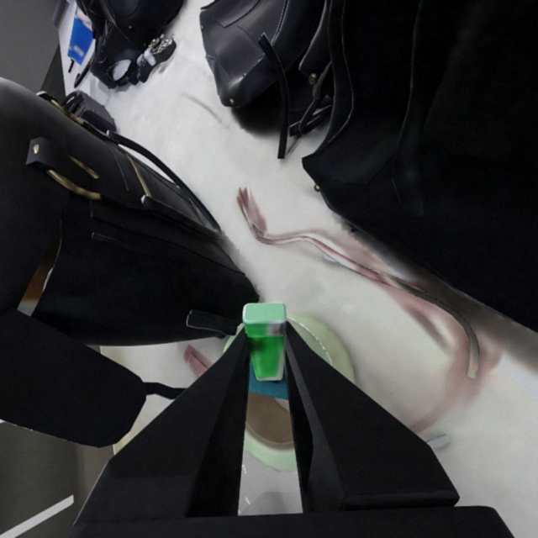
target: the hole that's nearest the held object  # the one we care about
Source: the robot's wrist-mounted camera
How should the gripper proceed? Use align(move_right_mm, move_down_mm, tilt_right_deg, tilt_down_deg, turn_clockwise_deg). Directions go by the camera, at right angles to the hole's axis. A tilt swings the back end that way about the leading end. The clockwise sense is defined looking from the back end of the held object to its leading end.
align(-0.5, 0.3, 1, 16, 11)
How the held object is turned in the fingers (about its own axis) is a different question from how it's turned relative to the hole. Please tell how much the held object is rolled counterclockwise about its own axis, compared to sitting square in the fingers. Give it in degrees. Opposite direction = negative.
-1
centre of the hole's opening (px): (268, 373)
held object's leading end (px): (269, 372)
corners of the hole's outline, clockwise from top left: (257, 362), (283, 367), (280, 384), (253, 379)
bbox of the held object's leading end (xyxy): [256, 364, 282, 380]
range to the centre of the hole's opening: 17.5 cm
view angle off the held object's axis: 16°
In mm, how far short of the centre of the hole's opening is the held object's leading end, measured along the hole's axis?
Unclear from nearly end-on: probably 0 to 14 mm. A look from the side would help.
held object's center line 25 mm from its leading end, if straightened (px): (269, 372)
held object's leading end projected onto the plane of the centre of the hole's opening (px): (269, 372)
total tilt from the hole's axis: 16°
